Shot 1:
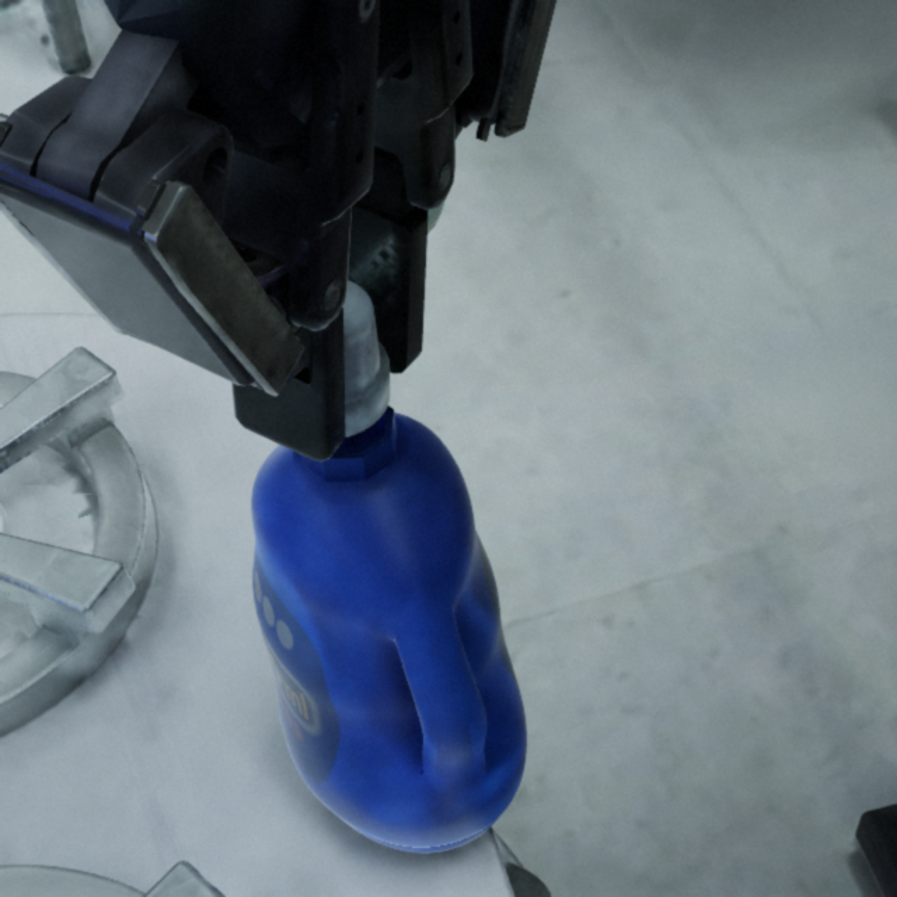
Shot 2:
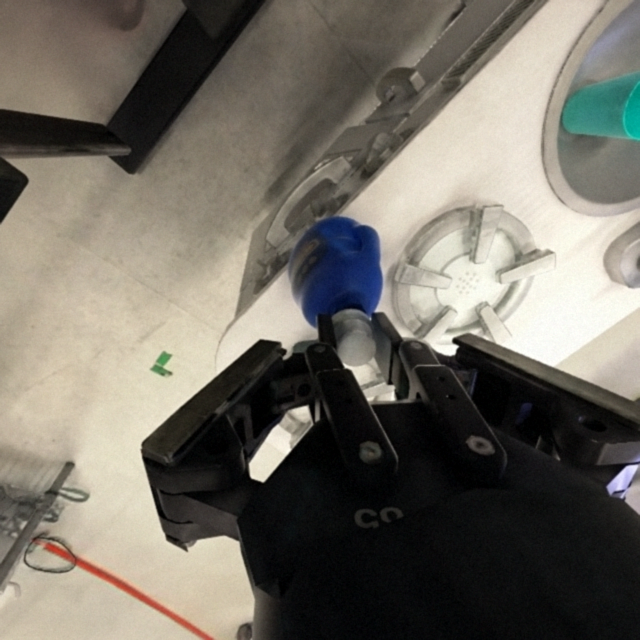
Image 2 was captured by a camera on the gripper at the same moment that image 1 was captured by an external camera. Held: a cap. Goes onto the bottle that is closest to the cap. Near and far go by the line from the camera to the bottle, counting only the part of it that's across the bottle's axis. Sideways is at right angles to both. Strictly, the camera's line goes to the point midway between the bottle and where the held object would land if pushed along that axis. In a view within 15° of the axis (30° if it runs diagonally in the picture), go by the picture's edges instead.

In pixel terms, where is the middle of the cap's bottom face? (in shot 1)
(327, 396)

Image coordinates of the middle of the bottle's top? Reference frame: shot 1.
(346, 423)

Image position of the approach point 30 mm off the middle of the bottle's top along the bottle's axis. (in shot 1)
(326, 310)

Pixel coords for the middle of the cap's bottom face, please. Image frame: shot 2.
(349, 329)

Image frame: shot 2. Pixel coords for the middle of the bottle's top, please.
(349, 318)

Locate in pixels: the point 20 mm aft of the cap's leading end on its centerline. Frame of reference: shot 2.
(355, 346)

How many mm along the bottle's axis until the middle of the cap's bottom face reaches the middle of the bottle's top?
5 mm

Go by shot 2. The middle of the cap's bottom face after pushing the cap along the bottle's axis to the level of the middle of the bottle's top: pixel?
(347, 325)

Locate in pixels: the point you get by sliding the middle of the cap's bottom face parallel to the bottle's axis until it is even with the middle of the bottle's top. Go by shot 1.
(330, 413)

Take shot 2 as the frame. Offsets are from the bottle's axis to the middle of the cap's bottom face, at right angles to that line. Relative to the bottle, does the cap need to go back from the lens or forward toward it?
Forward toward the lens, 4 mm.

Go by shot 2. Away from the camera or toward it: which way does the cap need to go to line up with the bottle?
toward

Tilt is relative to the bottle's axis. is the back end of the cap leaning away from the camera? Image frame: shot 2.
no

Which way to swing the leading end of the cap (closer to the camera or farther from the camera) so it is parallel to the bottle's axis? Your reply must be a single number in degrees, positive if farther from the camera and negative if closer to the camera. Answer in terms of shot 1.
-1
